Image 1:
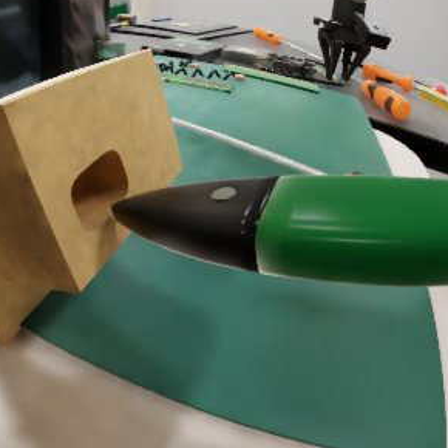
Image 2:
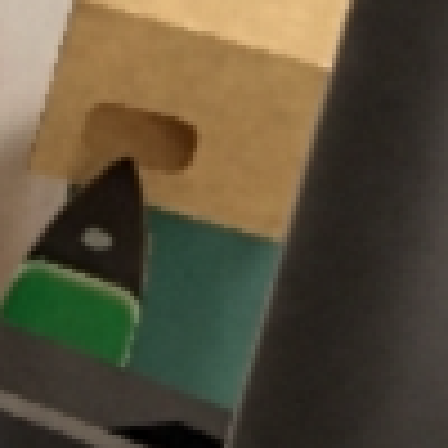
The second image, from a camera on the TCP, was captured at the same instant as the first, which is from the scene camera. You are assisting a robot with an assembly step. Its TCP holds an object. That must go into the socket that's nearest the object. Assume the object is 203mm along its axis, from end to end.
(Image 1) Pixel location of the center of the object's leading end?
[112, 210]
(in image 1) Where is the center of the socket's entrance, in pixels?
[102, 188]
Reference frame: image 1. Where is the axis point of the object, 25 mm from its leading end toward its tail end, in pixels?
[209, 217]
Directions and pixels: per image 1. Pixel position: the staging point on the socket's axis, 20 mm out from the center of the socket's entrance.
[182, 184]
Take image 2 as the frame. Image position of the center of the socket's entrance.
[139, 138]
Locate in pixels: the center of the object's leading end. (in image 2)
[128, 162]
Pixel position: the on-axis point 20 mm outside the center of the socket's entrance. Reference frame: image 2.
[128, 206]
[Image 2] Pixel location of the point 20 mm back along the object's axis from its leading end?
[103, 228]
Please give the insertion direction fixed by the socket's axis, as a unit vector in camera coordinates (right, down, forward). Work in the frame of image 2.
[0.15, -0.52, 0.84]
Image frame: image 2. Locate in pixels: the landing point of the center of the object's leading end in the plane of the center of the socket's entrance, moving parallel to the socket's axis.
[129, 159]
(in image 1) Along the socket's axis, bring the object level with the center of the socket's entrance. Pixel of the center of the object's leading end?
[108, 210]
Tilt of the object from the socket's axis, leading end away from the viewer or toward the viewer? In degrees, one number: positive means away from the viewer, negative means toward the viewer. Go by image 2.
1
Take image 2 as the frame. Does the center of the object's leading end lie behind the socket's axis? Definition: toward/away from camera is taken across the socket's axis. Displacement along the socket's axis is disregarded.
yes
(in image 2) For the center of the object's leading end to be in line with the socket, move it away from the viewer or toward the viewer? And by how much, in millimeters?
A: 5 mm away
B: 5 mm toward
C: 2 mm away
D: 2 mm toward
B
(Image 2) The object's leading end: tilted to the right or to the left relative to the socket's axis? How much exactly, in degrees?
7 degrees right
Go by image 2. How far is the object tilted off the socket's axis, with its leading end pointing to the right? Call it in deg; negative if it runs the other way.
7
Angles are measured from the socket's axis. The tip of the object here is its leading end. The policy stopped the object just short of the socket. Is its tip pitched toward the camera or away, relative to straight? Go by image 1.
Its tip is pitched away from the camera.
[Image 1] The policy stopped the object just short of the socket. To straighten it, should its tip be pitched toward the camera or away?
Its tip should be pitched toward the camera.
